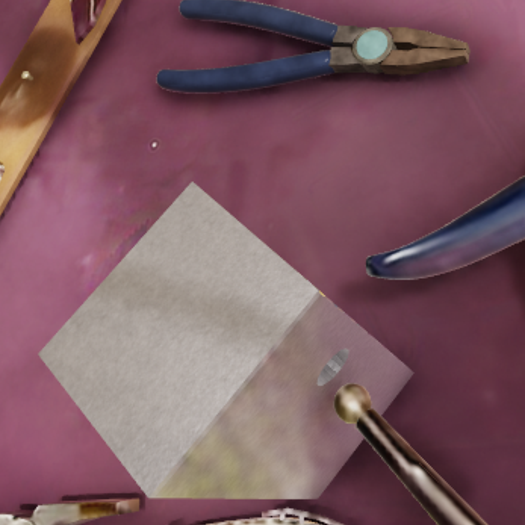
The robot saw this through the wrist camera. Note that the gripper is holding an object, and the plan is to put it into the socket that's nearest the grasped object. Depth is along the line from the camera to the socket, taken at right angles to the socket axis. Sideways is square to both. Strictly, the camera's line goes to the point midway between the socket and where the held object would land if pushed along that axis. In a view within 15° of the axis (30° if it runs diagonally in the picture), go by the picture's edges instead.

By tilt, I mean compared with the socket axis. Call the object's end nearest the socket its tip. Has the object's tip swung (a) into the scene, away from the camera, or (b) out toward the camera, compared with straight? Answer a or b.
a

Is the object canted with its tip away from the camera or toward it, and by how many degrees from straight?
Tip away from the camera, 12°

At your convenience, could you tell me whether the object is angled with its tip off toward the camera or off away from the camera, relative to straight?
Away

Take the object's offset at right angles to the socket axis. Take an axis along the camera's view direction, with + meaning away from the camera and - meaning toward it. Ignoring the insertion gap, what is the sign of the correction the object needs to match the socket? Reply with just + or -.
-

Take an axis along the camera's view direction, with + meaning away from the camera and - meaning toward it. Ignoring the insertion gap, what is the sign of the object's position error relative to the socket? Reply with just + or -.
+

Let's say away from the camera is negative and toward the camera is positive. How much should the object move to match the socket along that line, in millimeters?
+9.9 mm

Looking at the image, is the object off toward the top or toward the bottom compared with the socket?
It's off toward the bottom of the image.

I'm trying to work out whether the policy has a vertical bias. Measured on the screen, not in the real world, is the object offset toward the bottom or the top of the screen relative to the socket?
Bottom

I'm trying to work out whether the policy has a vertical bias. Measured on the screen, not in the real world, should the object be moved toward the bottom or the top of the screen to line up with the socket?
Top
